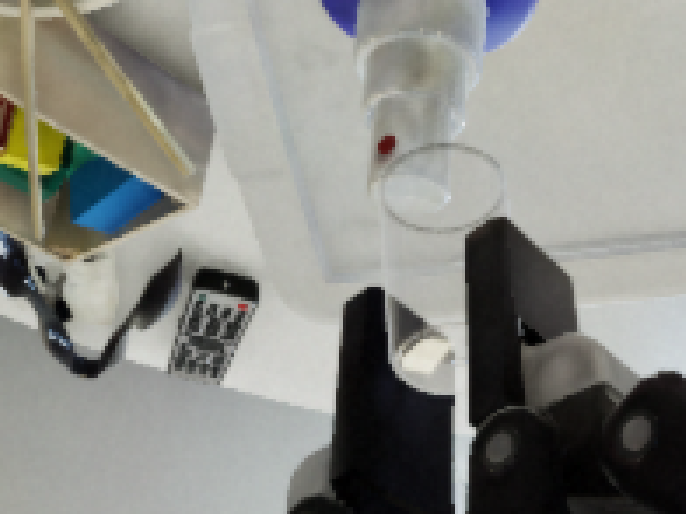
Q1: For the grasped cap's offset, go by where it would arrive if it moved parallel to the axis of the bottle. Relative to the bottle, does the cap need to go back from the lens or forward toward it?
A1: Back from the lens, 11 mm.

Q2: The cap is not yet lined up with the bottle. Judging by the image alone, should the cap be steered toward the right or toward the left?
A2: Toward the left

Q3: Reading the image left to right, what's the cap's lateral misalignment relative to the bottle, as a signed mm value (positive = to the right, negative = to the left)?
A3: +6 mm

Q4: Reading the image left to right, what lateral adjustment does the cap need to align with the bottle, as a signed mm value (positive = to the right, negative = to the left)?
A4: -6 mm

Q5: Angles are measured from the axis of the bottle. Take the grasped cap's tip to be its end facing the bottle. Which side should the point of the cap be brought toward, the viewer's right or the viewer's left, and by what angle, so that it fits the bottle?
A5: The viewer's right, 6°

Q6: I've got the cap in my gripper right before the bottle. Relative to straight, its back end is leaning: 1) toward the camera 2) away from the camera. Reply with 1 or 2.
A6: 1

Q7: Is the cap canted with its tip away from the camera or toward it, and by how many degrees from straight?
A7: Tip away from the camera, 14°
